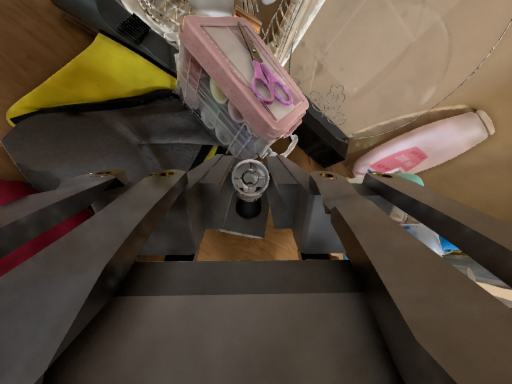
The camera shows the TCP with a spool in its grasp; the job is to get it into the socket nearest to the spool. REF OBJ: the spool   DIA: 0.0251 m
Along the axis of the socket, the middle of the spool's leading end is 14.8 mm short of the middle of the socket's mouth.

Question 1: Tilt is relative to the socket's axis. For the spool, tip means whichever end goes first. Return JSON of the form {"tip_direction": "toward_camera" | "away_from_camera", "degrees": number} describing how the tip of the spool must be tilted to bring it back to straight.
{"tip_direction": "toward_camera", "degrees": 10}

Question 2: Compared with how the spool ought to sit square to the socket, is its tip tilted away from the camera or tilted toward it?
Away from the camera

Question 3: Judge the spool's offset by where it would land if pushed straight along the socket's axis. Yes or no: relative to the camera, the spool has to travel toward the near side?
Yes

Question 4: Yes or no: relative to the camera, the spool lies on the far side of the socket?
Yes

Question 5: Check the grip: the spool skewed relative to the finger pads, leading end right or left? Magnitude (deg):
Left, 1 degree
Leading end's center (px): (249, 187)
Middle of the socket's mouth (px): (248, 204)
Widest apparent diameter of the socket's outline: 28 px
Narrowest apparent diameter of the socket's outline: 27 px
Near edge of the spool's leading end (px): (249, 201)
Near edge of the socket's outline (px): (248, 218)
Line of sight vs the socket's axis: 14 degrees
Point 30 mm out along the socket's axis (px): (248, 195)
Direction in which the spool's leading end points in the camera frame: [-0.05, 0.15, 0.99]
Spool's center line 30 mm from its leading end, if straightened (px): (250, 171)
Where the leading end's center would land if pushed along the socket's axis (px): (249, 192)
